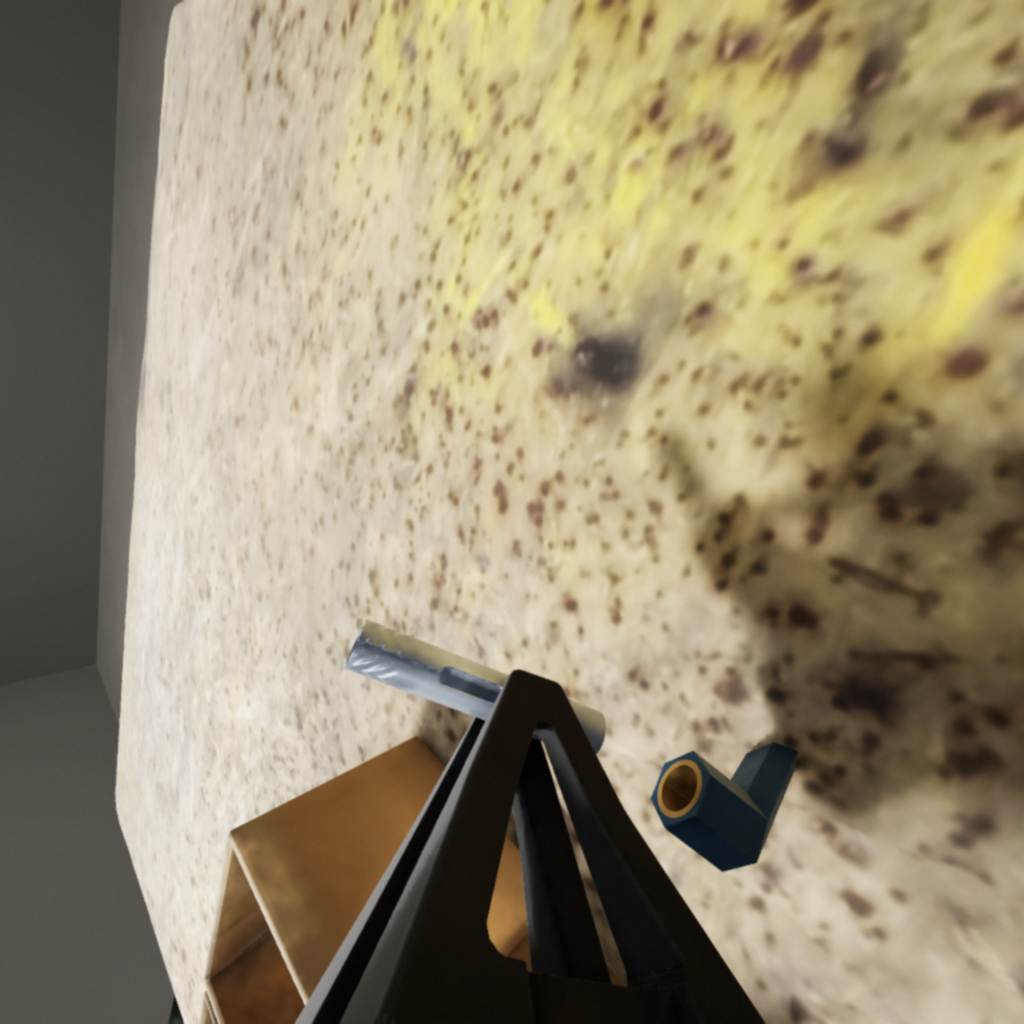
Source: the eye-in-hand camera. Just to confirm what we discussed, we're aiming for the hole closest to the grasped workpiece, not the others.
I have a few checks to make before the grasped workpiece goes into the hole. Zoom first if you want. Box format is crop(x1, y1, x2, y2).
crop(450, 550, 790, 890)
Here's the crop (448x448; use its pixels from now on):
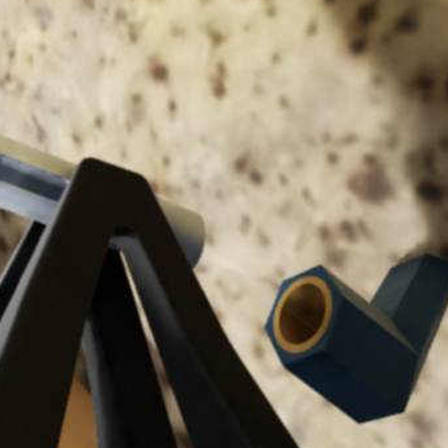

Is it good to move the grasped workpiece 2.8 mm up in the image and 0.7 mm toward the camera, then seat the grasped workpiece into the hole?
No. Tilt the grasped workpiece's rear end 14 deg up in the image and 3 deg away from the camera, pivoting on its leading end. Then make that move, and guide it straight in.

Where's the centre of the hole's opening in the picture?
(301, 313)

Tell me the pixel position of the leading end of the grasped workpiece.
(188, 242)

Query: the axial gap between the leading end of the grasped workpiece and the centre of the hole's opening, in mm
30.4 mm

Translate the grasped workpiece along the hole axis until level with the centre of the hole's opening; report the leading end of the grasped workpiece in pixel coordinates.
(293, 323)
